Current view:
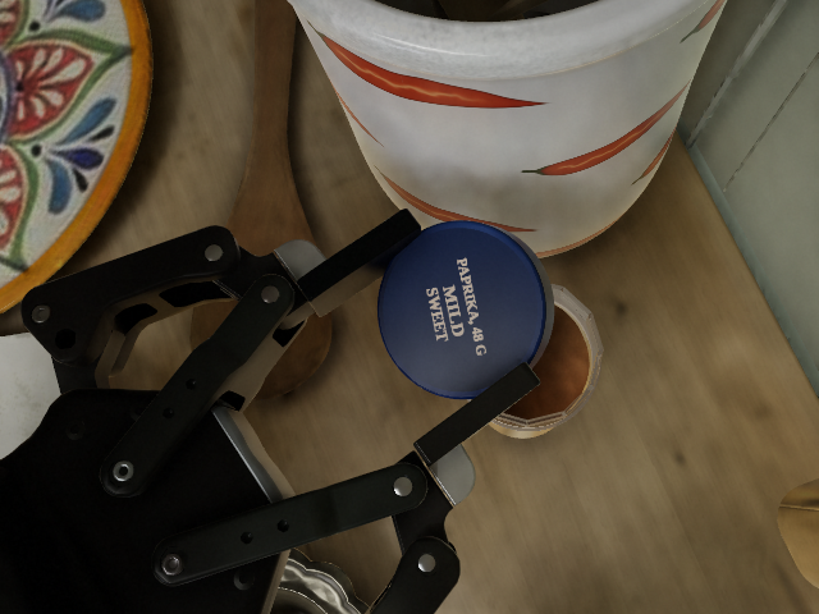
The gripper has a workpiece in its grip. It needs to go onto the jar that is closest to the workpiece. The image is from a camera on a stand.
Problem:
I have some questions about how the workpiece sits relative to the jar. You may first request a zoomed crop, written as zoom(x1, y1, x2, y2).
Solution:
zoom(250, 50, 740, 540)
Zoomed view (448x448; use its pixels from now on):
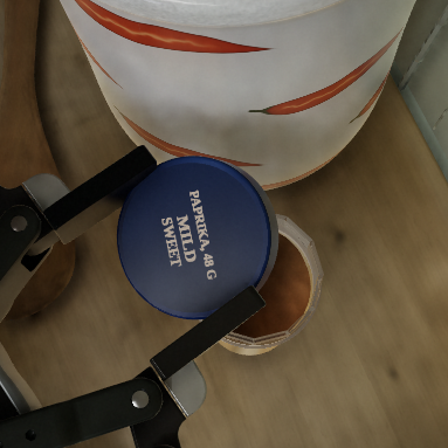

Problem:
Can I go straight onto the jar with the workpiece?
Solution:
Not yet. Swing the workpiece's rear end 13° right and 14° up in the image, pivoting on its leading end. Shift the workpiece 16.4 mm right and 11.0 mm down in the image. Then guide it straight on.

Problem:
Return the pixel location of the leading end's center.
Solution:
(201, 236)

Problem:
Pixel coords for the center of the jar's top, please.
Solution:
(253, 273)

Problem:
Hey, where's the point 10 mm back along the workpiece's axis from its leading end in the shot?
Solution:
(192, 237)

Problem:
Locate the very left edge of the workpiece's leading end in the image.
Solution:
(128, 239)

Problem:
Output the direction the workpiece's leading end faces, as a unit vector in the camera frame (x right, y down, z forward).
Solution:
[0.36, -0.02, 0.93]

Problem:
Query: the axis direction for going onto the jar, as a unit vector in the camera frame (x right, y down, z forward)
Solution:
[0.15, 0.23, 0.96]

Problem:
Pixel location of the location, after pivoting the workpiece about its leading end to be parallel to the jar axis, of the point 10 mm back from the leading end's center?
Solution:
(199, 229)

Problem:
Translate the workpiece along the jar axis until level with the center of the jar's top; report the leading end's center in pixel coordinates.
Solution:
(203, 242)
